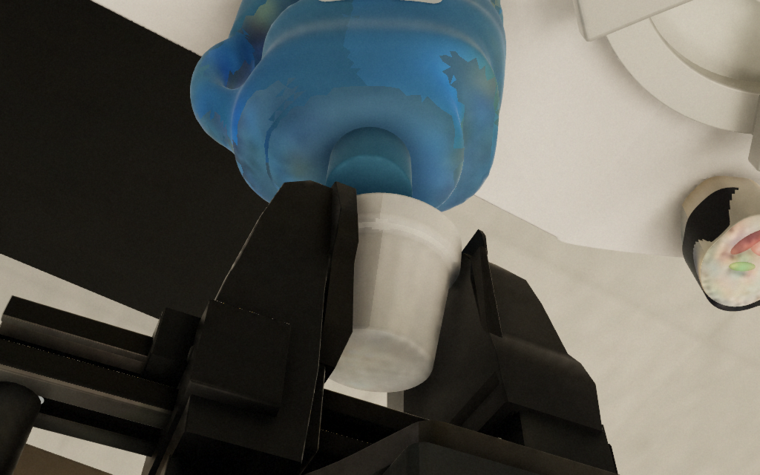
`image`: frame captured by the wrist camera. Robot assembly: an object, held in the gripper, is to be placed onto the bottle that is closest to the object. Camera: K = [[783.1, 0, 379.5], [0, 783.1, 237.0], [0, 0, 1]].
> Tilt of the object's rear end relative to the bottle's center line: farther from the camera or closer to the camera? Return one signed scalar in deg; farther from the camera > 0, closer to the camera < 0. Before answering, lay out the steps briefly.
If it were straight, the object would be seen about 31° from end-on
It's seen about 52° from end-on
Its rear end leans 52 - 31 = 21° farther from the camera, so its leading end points closer to the camera
Answer: +21
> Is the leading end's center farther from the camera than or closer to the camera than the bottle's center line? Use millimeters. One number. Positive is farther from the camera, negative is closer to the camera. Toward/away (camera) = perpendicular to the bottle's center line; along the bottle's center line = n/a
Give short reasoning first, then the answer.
Leading end at (388, 240), bottle at (368, 195)
Gap along the axis ≈ 7.7 mm
Pushed straight on, it lands at (388, 217)
Its miss has a component of 21.6 px farther from the camera
Scale that way ≈ 4.96 px/mm
Offset = 21.6 / 4.96 = 4.4 mm
Answer: +4.4
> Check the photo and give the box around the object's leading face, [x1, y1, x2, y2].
[316, 190, 462, 283]
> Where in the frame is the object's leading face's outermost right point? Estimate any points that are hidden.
(461, 247)
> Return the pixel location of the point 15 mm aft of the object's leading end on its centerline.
(377, 314)
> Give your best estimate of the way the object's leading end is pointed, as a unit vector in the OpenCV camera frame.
[0.12, -0.78, 0.62]
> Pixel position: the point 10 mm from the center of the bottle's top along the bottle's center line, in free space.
(366, 224)
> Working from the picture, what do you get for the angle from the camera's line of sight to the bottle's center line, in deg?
28
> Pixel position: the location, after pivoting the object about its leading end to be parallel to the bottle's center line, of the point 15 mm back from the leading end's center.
(388, 291)
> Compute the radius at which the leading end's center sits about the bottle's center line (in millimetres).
5.7
